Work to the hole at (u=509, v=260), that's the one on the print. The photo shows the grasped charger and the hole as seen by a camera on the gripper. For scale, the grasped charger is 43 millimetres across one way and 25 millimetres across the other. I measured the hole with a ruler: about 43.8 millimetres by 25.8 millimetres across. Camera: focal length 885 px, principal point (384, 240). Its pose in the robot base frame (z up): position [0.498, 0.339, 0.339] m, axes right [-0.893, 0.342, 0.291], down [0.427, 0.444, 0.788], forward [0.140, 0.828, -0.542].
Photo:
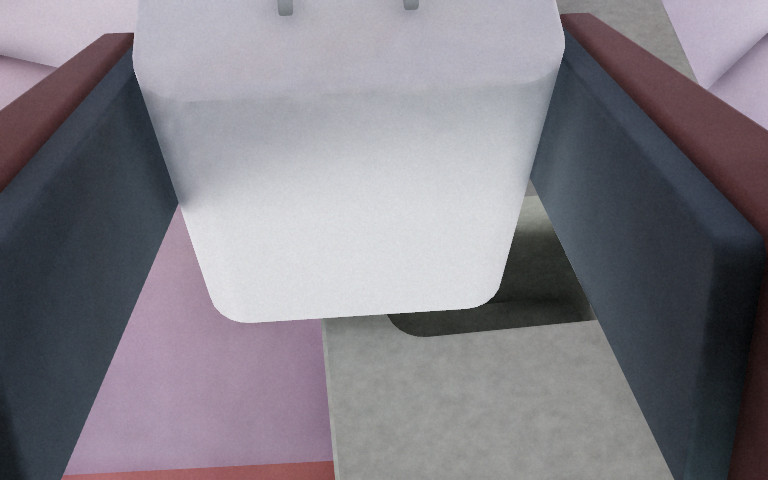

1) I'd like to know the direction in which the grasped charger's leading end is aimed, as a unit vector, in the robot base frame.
[0.35, 0.93, -0.07]
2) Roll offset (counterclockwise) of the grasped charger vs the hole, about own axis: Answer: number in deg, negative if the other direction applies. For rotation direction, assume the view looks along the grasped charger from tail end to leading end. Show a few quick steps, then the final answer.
Across its leading end, its midline runs from (211, 253) to (494, 236)
Matched to the hole, that would run from (211, 258) to (493, 231)
So it's rolled about 2° clockwise
=> -2
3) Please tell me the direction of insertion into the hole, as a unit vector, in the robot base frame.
[0.37, 0.93, 0.00]
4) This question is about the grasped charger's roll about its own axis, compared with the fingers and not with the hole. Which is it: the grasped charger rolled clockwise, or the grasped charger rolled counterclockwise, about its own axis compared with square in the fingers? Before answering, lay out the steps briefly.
Across its leading end, its midline runs from (211, 253) to (494, 236)
Square in the fingers, that would run from (211, 249) to (494, 239)
So it's rolled about 2° counterclockwise
=> counterclockwise
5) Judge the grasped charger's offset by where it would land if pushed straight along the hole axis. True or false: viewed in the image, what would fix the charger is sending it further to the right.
True
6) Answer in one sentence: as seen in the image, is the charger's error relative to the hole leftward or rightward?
Its error is leftward.
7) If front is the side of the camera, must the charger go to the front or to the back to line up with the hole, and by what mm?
To the back, 8.9 mm.
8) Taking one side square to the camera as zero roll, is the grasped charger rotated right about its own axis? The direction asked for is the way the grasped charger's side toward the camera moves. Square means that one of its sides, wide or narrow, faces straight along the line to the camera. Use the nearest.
yes
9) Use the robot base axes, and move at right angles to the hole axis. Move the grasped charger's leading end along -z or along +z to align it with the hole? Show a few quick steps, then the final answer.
Move right ≈ 24.9 mm, along [-0.85, 0.34, 0.41]
Move to the far side ≈ 8.9 mm, along [-0.38, 0.15, -0.91]
z: 24.9 × 0.41 + 8.9 × -0.91 = 2.1 mm
=> +z
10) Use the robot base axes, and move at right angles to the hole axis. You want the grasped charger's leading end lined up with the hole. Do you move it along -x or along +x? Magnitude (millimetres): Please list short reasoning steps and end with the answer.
Move right ≈ 24.9 mm, along [-0.85, 0.34, 0.41]
Move to the far side ≈ 8.9 mm, along [-0.38, 0.15, -0.91]
x: 24.9 × -0.85 + 8.9 × -0.38 = -24.5 mm
=> 24.5 mm -x
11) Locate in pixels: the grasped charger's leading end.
(354, 244)
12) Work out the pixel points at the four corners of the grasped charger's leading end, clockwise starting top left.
(212, 184), (483, 169), (506, 309), (209, 328)
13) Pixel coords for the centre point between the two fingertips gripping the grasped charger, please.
(352, 106)
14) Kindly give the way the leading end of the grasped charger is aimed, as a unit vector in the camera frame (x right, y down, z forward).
[-0.02, 0.51, 0.86]
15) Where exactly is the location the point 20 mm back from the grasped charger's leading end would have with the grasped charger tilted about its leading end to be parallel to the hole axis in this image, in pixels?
(351, 159)
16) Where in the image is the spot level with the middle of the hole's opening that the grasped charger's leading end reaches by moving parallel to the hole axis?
(355, 288)
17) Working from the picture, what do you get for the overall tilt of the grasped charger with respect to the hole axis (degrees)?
4
